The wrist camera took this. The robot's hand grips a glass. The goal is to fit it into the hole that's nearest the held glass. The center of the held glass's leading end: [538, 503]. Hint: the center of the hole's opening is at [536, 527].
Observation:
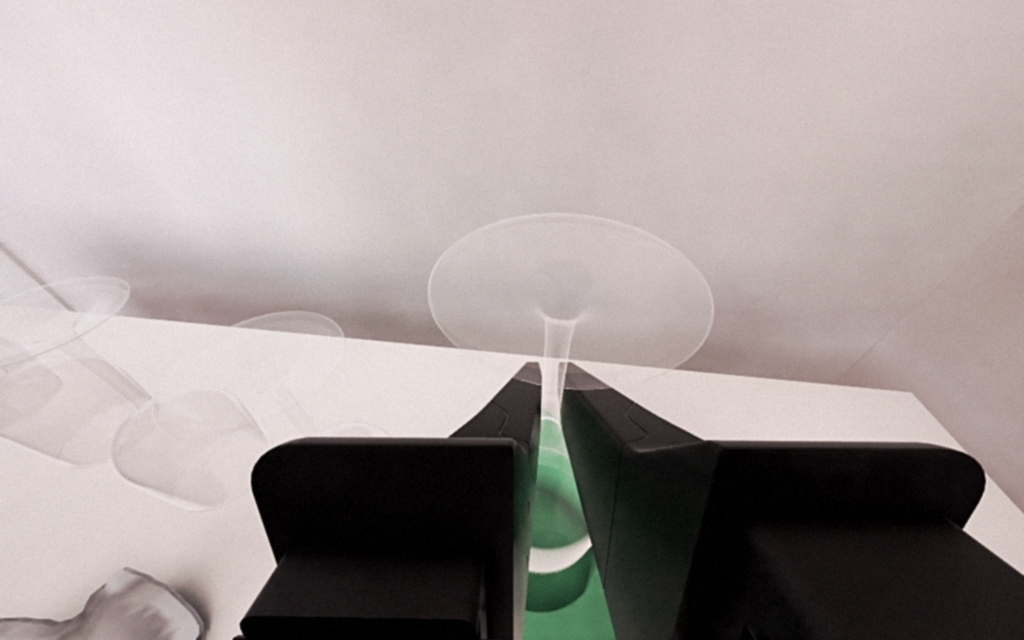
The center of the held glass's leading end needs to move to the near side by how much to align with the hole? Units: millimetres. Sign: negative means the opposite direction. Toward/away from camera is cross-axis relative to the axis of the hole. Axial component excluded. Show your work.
Leading end at [538, 503], hole at [536, 527]
Gap along the axis ≈ 1.9 mm
Pushed straight in, it lands at [538, 505]
Its miss has a component of 22.4 px to the far side
Scale that way ≈ 2.34 px/mm
Offset = 22.4 / 2.34 = 9.6 mm
Answer: 9.6
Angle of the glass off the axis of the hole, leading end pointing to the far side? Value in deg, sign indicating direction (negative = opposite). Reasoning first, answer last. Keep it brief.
Leading end at [538, 503]
50 mm back along its center line: [545, 456]
If it were straight, that would be at [545, 453]
The difference has a component of 2.3 px to the near side
At about 2.57 px/mm, that's 2.3 / 2.57 = 0.9 mm
Its top leans asin(0.9 / 50) = 1° that way, so its leading end points to the far side
Answer: 1
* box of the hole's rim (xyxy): [472, 464, 602, 611]
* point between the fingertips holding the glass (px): [545, 377]
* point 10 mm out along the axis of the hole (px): [537, 520]
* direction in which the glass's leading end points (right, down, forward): [0.01, 0.73, 0.68]
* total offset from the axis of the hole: 9.6 mm
